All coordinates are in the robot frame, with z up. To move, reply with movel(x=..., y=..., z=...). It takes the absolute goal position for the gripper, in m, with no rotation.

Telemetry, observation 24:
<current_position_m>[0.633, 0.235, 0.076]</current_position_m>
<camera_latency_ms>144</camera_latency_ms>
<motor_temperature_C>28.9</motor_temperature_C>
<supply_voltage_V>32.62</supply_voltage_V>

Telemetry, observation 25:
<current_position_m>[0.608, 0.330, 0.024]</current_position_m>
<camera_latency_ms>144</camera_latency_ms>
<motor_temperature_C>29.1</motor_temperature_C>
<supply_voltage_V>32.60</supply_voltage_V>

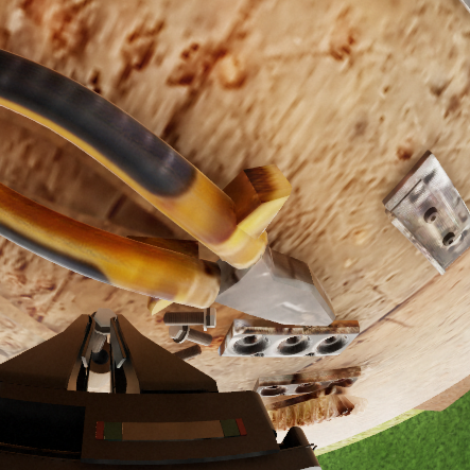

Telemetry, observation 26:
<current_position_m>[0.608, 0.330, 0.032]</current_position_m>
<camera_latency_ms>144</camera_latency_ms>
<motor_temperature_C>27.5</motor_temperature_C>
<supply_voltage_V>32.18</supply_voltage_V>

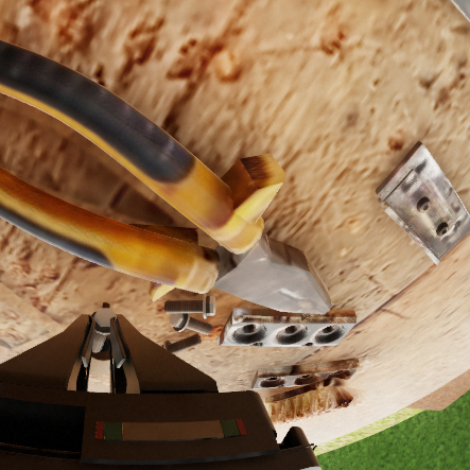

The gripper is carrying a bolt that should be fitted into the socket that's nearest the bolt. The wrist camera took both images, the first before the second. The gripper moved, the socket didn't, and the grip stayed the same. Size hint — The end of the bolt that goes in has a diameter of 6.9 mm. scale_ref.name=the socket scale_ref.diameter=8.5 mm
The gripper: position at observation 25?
[0.608, 0.330, 0.024]
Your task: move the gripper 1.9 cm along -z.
movel(x=0.608, y=0.330, z=0.013)
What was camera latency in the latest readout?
144 ms
